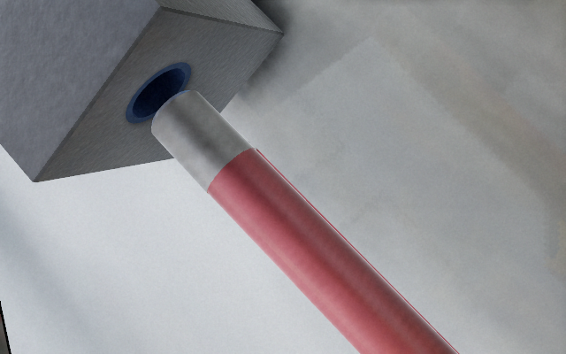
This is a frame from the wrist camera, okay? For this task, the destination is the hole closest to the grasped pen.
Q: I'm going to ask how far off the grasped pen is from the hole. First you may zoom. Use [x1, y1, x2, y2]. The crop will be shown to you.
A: [90, 0, 390, 300]
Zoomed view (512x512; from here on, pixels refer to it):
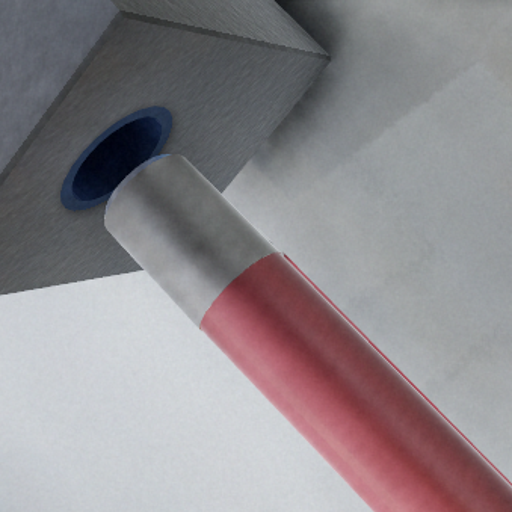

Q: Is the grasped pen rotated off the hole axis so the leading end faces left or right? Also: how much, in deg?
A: Left, 1.1°

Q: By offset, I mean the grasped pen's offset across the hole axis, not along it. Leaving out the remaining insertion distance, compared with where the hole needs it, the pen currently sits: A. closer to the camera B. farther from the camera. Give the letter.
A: A

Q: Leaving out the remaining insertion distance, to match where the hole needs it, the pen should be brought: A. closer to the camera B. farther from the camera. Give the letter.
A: B
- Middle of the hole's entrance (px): (117, 159)
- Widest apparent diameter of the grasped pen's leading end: 106 px
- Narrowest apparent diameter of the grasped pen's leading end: 39 px
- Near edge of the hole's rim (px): (101, 141)
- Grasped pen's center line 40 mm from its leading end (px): (404, 460)
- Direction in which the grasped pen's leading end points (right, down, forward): [-0.69, -0.70, 0.18]

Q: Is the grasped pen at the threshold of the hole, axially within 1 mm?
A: No
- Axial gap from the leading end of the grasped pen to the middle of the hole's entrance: 0.005 m
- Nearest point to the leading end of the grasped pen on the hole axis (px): (148, 192)
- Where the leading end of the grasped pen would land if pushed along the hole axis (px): (107, 153)
